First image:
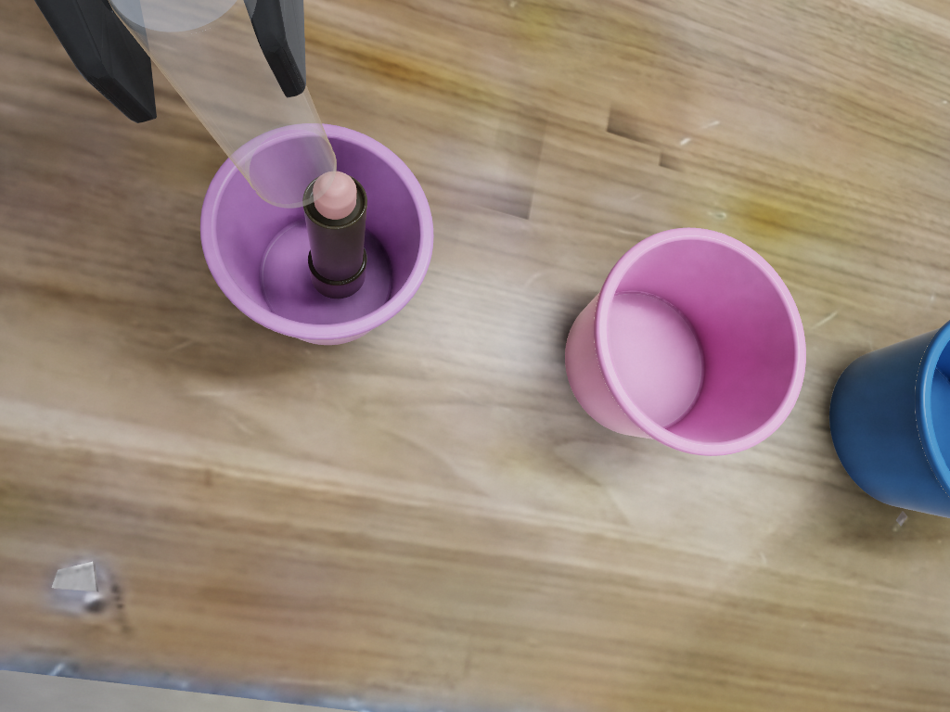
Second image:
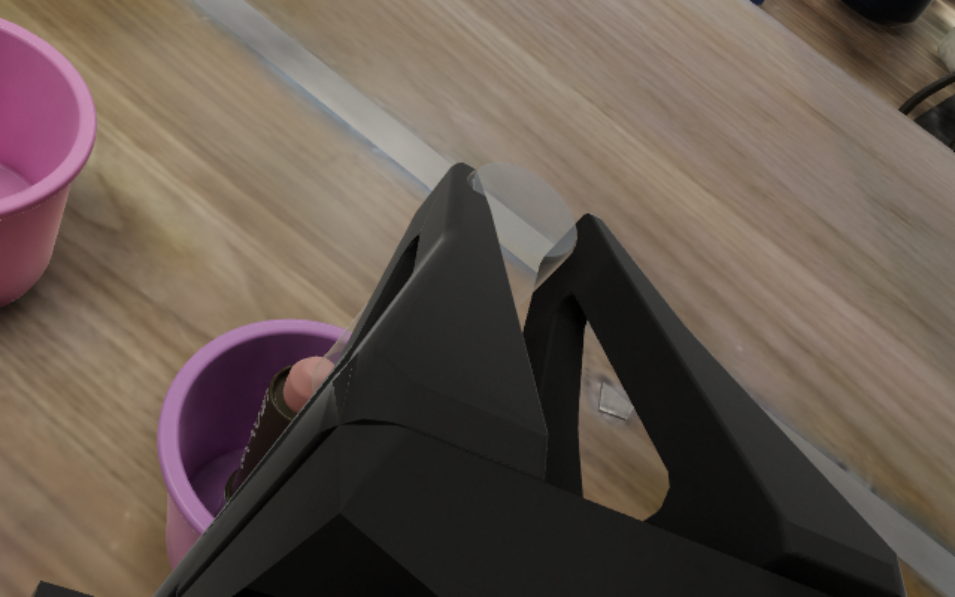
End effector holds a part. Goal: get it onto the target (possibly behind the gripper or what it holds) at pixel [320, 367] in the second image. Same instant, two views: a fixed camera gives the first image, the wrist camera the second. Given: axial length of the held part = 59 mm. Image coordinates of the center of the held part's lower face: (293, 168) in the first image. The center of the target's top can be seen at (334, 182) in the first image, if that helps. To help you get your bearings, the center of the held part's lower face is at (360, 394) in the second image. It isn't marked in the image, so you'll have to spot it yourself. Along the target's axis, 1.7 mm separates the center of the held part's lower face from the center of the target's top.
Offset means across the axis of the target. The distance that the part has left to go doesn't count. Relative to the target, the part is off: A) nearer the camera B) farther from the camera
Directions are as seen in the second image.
A

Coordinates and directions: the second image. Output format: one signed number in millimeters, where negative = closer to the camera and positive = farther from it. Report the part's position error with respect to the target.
-2.9

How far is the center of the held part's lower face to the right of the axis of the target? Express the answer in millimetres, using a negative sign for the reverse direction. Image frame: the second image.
9.2

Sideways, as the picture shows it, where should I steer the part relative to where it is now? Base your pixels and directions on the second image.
Further left

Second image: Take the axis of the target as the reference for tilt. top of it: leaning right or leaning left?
right

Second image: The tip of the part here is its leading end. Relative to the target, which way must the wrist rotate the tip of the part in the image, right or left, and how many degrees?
Right, 9 degrees

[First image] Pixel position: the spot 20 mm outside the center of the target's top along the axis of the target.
(331, 138)

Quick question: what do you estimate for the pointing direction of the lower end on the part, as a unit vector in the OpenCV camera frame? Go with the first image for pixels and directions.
[-0.04, 0.12, 0.99]

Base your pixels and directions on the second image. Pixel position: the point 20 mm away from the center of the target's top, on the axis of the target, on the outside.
(348, 307)

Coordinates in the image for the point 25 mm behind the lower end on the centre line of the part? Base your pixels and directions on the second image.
(422, 326)

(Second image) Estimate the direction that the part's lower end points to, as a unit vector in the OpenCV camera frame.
[-0.51, 0.54, 0.67]

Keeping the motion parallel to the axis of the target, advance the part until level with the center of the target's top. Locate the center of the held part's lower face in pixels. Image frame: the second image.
(358, 398)

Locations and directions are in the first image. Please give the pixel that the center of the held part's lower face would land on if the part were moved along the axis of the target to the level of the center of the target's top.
(293, 171)

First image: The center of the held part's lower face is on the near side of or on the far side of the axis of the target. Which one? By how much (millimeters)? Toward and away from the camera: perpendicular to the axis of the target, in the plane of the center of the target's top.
Far side, 3.4 mm

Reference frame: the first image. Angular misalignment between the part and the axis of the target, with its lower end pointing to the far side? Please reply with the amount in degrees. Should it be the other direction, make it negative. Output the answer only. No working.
1
